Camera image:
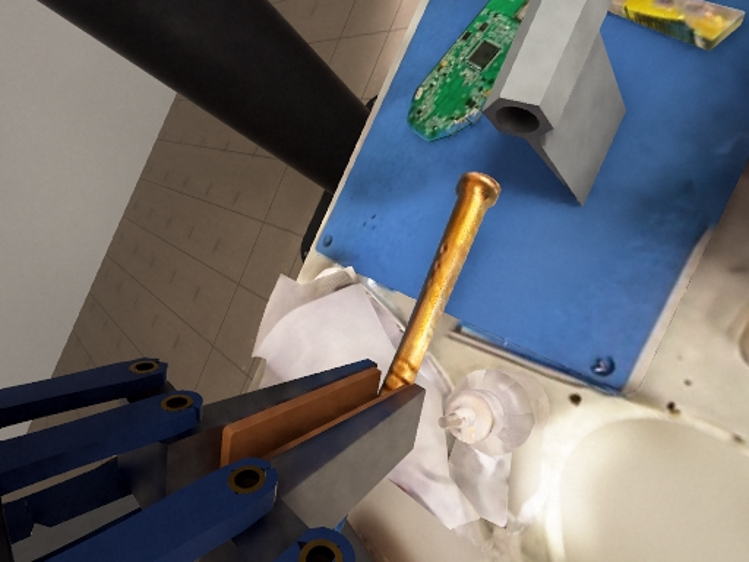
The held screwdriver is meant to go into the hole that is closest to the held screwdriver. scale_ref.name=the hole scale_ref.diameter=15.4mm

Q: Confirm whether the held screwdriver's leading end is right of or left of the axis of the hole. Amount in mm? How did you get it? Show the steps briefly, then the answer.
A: Leading end at (481, 180), hole at (516, 120)
Gap along the axis ≈ 24.1 mm
Pushed straight in, it lands at (509, 117)
Its miss has a component of 8.1 px left
Scale that way ≈ 2.91 px/mm
Offset = 8.1 / 2.91 = 2.8 mm
=> left, 2.8 mm
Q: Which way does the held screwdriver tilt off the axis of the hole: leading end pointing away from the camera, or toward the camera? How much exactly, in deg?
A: away, 5°
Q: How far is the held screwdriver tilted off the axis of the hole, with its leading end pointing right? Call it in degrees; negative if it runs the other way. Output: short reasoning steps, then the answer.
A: Leading end at (481, 180)
50 mm back along its center line: (427, 311)
If it were straight, that would be at (423, 310)
The difference has a component of 4.1 px right
At about 2.92 px/mm, that's 4.1 / 2.92 = 1.4 mm
Its tail end leans asin(1.4 / 50) = 2° that way, so its leading end points left
=> -2
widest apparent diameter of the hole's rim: 45 px
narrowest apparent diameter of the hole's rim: 24 px
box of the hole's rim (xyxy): [495, 106, 539, 132]
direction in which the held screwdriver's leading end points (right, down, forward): [0.39, -0.92, 0.09]
